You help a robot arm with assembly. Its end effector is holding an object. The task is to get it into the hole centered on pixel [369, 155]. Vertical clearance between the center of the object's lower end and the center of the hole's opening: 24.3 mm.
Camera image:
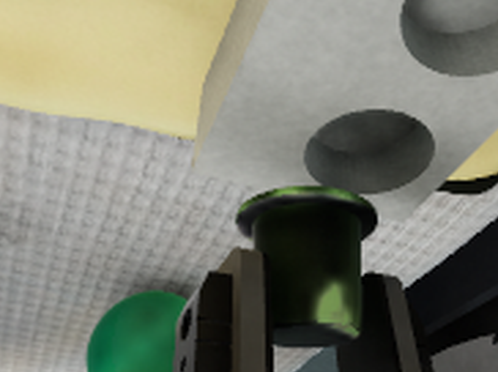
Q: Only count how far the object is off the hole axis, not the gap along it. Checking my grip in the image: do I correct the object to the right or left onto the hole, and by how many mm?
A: Right, 17.4 mm

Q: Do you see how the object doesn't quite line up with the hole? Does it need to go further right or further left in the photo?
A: It needs to go further right.

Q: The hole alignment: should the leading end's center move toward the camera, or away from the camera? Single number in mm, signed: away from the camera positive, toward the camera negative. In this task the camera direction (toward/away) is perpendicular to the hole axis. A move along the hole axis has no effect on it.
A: 7.2

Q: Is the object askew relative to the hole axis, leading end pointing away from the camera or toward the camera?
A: Toward

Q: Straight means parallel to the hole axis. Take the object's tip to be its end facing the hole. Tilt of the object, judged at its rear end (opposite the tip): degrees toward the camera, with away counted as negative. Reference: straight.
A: -8.8°
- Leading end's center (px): (307, 218)
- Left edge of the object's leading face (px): (237, 221)
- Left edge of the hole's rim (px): (304, 161)
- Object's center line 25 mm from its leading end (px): (307, 321)
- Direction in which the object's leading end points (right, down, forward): [-0.02, -0.86, 0.51]
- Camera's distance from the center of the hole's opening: 15.8 cm
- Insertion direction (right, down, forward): [-0.04, -0.77, 0.63]
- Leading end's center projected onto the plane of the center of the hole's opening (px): (304, 143)
